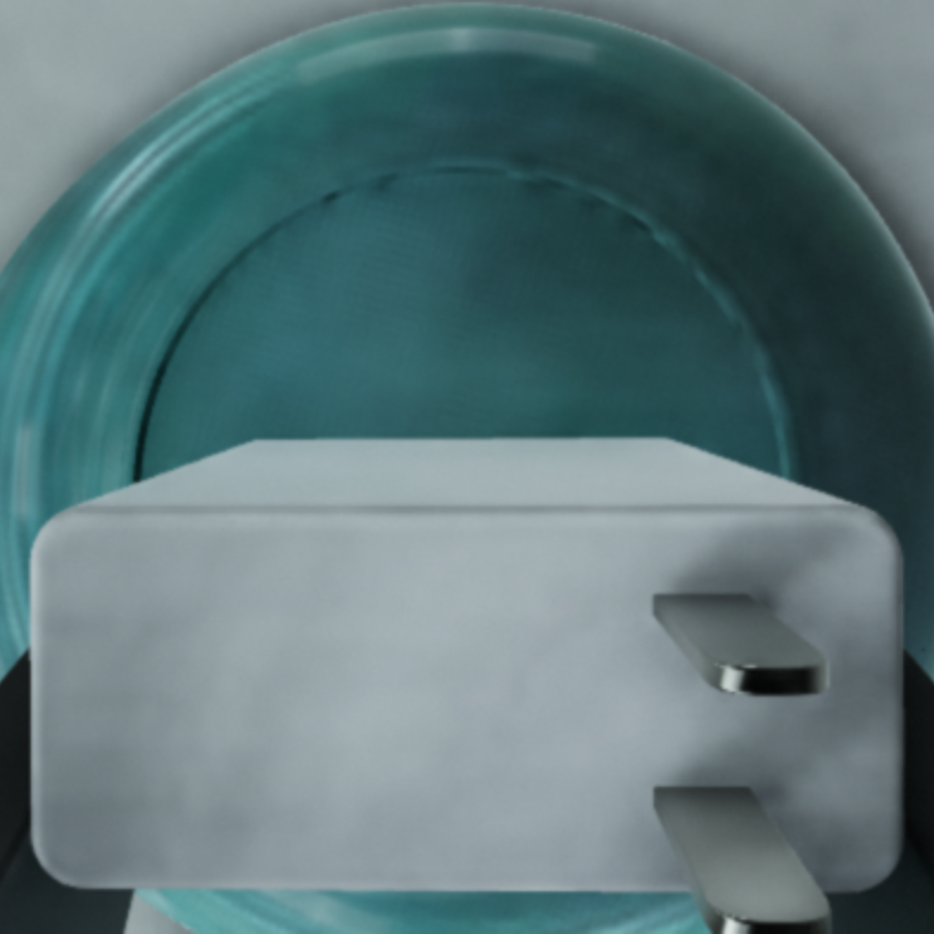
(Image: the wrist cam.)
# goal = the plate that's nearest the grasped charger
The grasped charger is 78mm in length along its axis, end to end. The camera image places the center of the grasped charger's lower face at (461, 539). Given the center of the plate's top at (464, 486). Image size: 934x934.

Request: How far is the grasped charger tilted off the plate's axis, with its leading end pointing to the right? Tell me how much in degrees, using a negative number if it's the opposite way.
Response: -1
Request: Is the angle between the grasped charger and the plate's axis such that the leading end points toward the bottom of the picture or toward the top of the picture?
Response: Up
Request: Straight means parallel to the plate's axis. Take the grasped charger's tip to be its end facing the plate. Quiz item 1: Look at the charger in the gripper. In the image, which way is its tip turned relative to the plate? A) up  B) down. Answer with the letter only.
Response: A
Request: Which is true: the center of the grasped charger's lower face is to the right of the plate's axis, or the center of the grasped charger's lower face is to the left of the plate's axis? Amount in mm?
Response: 0 mm
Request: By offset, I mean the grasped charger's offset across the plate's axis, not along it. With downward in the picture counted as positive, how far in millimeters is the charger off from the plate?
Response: +6 mm
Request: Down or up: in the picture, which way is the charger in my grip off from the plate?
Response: down
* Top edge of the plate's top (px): (463, 134)
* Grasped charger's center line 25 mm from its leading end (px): (461, 581)
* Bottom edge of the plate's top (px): (465, 865)
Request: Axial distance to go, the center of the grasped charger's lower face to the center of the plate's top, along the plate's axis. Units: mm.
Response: Unclear when looking along the axis: roughly 15 to 32 mm. A side view would settle it.
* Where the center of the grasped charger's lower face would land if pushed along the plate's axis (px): (464, 525)
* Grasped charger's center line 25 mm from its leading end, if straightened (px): (458, 557)
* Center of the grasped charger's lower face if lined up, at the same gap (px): (462, 492)
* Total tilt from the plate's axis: 6°
